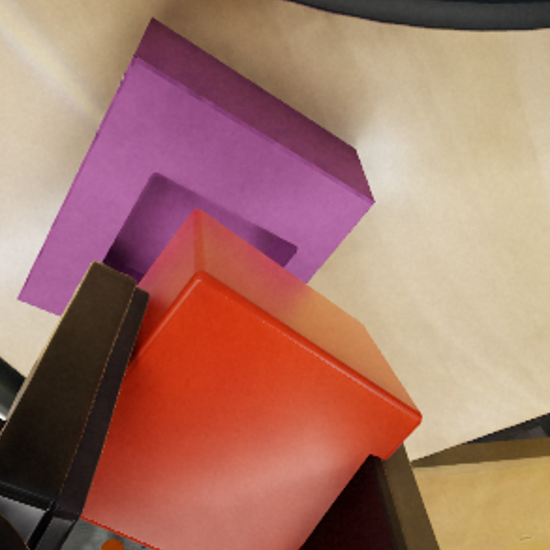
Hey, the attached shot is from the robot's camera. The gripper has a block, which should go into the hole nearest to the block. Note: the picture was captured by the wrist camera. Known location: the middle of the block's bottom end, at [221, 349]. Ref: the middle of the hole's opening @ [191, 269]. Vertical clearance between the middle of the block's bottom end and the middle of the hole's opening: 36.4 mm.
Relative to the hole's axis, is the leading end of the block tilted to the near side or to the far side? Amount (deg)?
far side, 17 deg
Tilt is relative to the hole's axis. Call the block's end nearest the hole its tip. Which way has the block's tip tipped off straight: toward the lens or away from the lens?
Away from the lens, by 17°.
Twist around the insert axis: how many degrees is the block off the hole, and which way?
7°, clockwise
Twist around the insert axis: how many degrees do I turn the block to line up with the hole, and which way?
7°, counterclockwise
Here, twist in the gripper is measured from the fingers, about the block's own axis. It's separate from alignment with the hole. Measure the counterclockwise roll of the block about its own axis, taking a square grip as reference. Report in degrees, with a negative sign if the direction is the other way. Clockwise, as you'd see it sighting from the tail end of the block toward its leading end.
-6
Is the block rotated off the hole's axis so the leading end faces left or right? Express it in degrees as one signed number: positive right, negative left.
-3
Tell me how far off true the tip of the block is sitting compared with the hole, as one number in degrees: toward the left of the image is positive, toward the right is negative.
3°
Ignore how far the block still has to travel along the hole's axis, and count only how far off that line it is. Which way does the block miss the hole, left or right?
right
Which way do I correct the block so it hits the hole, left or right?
left
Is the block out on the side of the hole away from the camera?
No
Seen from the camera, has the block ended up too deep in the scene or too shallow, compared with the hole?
Too shallow
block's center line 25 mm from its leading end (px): [233, 448]
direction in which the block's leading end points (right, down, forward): [-0.17, -0.40, 0.90]
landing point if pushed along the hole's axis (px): [226, 226]
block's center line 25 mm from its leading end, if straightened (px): [216, 490]
